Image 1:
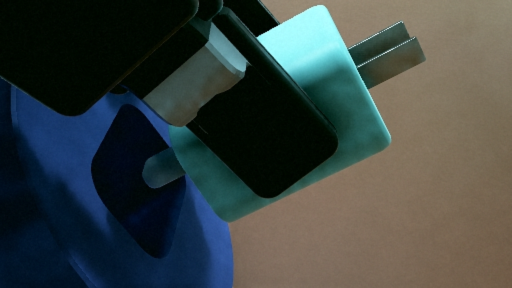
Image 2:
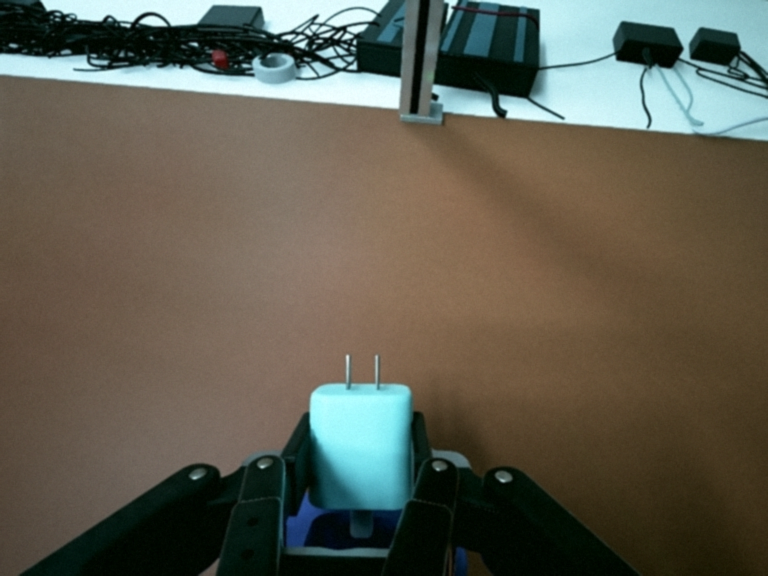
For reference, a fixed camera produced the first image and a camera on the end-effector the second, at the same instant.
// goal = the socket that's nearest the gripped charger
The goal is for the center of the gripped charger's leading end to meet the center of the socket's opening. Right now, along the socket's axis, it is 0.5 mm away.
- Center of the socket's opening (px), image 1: (144, 176)
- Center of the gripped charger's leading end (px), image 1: (146, 176)
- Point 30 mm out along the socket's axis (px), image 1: (242, 124)
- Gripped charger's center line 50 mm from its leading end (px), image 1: (320, 87)
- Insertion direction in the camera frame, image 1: [-0.85, 0.43, 0.29]
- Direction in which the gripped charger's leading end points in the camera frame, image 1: [-0.87, 0.44, 0.20]
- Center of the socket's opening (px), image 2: (360, 537)
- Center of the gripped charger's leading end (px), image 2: (361, 535)
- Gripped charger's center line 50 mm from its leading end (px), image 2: (362, 412)
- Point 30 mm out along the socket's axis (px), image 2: (367, 463)
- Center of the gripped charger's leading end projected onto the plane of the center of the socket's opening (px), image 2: (361, 537)
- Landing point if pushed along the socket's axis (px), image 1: (145, 177)

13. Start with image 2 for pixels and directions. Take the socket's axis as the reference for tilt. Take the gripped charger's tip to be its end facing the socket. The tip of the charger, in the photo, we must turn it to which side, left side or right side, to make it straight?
left

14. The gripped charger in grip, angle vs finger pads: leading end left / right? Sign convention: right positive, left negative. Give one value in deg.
0.1

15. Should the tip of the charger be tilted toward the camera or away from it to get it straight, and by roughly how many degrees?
Away from the camera, 2.6°

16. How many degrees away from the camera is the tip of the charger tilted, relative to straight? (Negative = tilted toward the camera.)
-2.6°

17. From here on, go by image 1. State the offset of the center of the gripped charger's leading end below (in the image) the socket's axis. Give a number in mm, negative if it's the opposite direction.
0
